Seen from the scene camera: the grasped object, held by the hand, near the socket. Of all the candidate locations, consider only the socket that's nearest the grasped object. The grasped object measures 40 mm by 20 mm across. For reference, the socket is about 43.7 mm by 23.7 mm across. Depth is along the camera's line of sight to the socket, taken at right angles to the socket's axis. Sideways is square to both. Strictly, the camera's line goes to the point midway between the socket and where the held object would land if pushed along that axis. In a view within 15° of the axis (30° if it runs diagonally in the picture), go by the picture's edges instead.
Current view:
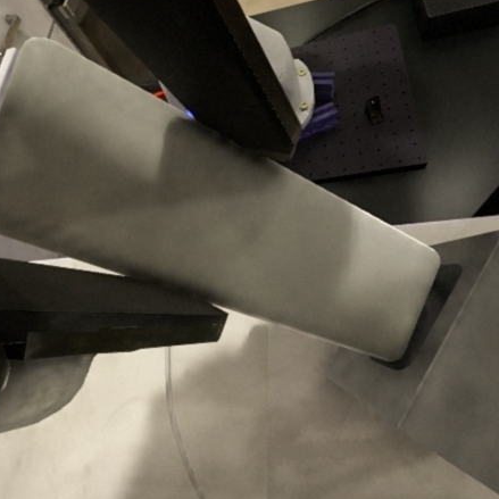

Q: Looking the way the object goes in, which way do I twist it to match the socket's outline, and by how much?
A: Counterclockwise, 6°
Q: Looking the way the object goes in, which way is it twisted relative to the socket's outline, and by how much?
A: Clockwise, 6°
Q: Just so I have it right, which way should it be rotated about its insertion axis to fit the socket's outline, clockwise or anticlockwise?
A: Anticlockwise
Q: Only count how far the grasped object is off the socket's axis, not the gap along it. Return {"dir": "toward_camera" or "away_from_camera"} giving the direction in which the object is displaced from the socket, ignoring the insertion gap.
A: {"dir": "toward_camera"}
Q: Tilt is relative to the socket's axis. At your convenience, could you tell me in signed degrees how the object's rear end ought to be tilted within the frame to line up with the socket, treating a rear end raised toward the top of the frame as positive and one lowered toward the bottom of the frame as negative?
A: +11°
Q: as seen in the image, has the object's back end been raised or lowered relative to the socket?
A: it's been lowered.
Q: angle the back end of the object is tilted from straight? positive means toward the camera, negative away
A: +12°
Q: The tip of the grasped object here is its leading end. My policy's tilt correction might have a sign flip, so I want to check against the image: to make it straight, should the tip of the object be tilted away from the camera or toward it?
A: The tip should be tilted toward the camera.
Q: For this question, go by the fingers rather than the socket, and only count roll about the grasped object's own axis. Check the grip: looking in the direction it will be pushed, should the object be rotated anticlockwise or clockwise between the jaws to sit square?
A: It should be rotated clockwise between the jaws.
